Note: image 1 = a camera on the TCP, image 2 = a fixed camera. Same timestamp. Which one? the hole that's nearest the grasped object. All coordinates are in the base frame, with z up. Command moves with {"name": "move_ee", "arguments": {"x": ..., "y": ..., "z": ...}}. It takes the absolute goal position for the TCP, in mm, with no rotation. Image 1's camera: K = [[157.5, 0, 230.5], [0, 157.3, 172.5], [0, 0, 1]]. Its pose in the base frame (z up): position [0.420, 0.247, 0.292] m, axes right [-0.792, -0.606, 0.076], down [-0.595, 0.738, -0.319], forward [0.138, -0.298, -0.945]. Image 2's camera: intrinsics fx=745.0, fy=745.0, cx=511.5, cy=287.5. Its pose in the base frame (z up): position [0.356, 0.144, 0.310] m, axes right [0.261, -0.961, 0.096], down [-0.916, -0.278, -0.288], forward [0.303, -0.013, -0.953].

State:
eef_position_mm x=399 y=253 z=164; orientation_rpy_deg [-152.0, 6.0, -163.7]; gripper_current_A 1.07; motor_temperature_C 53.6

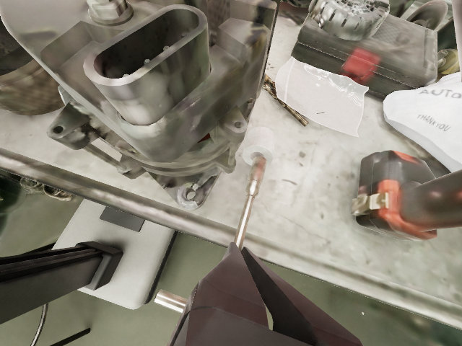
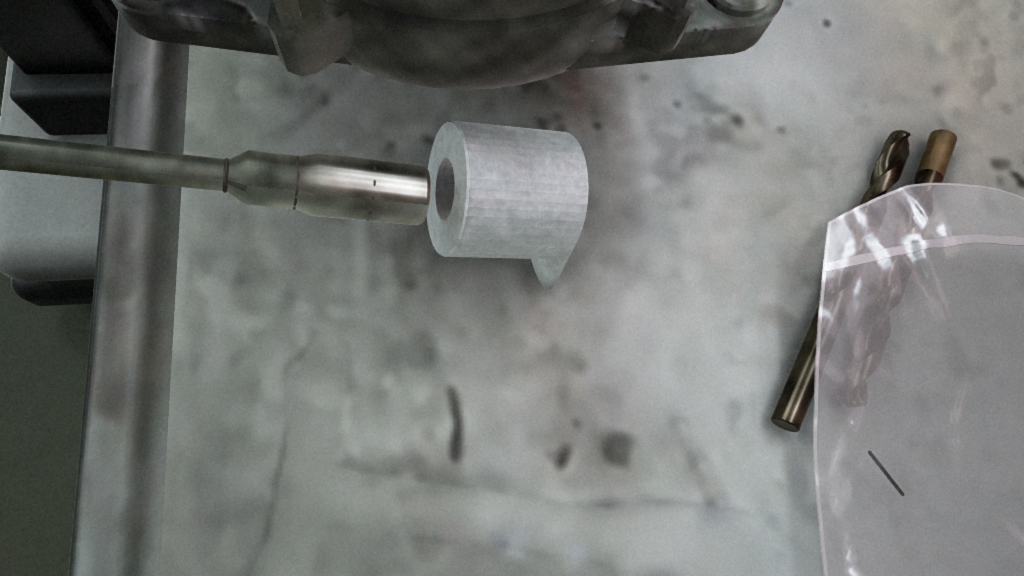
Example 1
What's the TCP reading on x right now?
399
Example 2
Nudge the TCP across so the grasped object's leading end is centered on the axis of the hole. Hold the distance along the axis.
{"name": "move_ee", "arguments": {"x": 402, "y": 255, "z": 161}}
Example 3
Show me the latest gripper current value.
1.07 A
